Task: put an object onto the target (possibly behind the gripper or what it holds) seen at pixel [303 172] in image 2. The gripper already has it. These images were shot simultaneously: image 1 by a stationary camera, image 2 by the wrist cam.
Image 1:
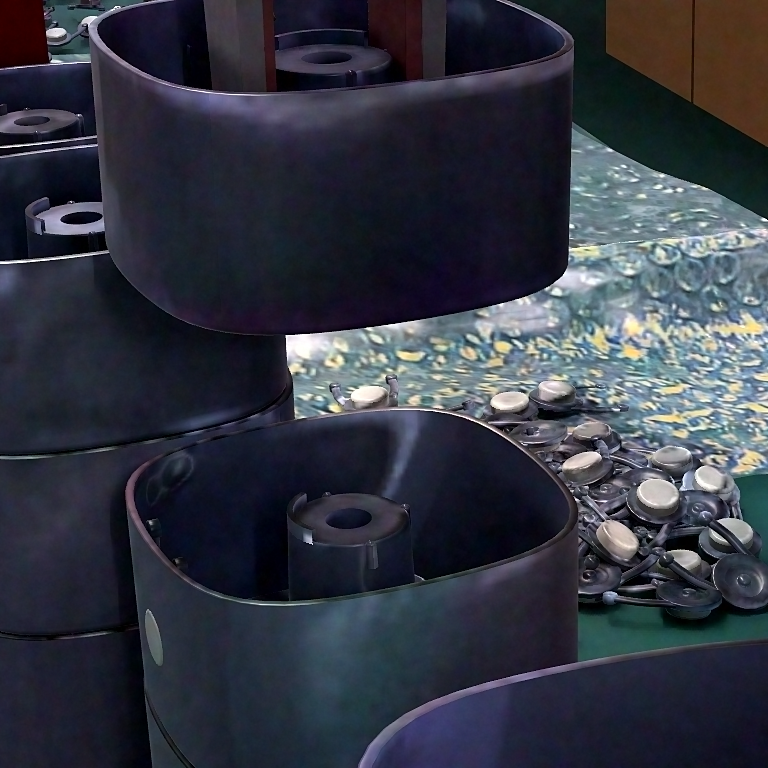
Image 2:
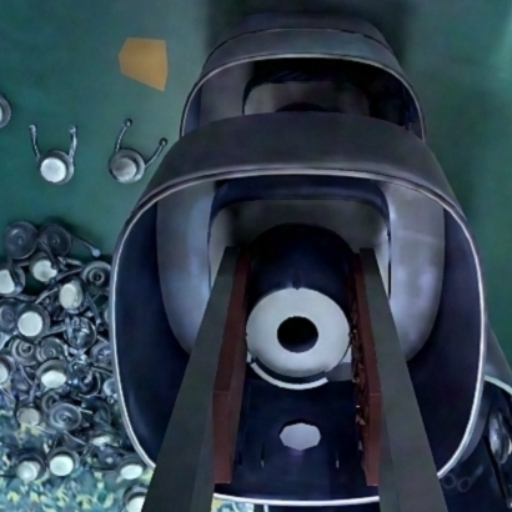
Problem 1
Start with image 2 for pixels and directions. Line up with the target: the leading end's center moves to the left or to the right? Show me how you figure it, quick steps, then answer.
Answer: Leading end at (300, 254), target at (303, 172)
Gap along the axis ≈ 48.5 mm
Pushed straight on, it lands at (299, 184)
Its miss has a component of 3.9 px to the left
Scale that way ≈ 2.99 px/mm
Offset = 3.9 / 2.99 = 1.3 mm
So: right
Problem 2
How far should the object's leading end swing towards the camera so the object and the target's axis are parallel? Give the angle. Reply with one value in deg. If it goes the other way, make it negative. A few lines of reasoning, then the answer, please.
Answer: If it were straight, the object would be seen about 28° from end-on
It's seen about 28° from end-on
Its rear end leans 28 - 28 = 0°
So: 0
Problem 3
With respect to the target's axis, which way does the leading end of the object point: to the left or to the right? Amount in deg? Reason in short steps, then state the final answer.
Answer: Leading end at (300, 254)
30 mm back along its center line: (298, 315)
If it were straight, that would be at (300, 316)
The difference has a component of 2.6 px to the left
At about 4.3 px/mm, that's 2.6 / 4.3 = 0.6 mm
Its rear end leans asin(0.6 / 30) = 1° that way, so its leading end points to the right
So: 1° right
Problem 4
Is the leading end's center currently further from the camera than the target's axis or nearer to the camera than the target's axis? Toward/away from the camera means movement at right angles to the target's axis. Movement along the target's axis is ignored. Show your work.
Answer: Image 2: leading end at (300, 254), target at (303, 172)
Image 1: leading end at (332, 253), target at (346, 495)
Let g be the gap along the axis, d the offset away from image 2's camera, and s the offset to the right in image 2
s ≈ -1.3 mm
In image 2 it looks 22.2 mm out along the axis: 0.37 g + 0.93 d + 0.01 s = 22.2
In image 1 it looks 45.8 mm out along the axis: 0.9 g + 0.4 d - 0.15 s = 45.8
Solving: g = 48.7 mm, d = 4.5 mm
So: further
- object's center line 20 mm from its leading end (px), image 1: (329, 151)
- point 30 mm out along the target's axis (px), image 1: (339, 353)
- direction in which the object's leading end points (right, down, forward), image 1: [0.02, 0.92, 0.38]
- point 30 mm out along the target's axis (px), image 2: (304, 210)
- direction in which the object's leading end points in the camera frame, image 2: [0.03, -0.25, 0.97]
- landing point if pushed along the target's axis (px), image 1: (344, 485)
